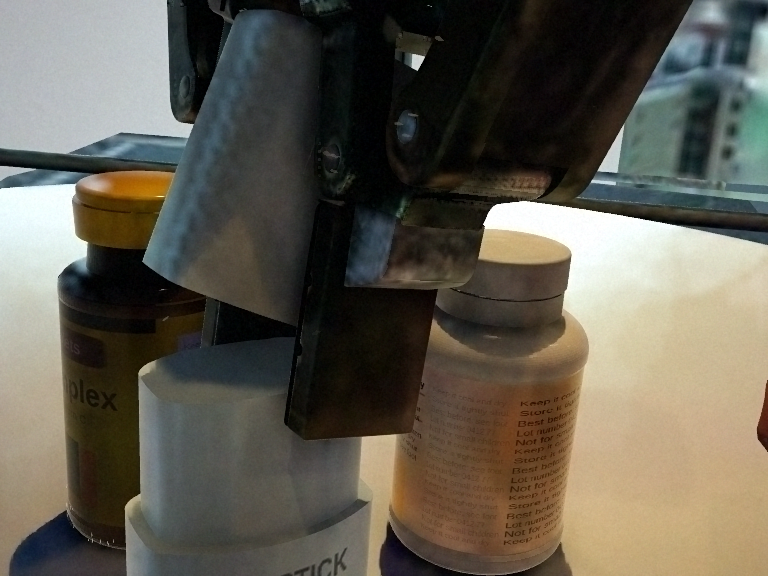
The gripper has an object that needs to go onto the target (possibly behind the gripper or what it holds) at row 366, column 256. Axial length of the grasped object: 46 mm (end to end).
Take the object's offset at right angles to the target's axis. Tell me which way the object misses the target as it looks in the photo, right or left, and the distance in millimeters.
Right, 2.4 millimeters
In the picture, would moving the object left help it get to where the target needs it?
Yes
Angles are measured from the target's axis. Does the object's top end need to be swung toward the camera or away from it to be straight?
The top end needs to be swung toward the camera.
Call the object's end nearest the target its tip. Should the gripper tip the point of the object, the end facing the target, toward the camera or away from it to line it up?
Away from it
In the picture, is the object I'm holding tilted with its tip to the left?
Yes
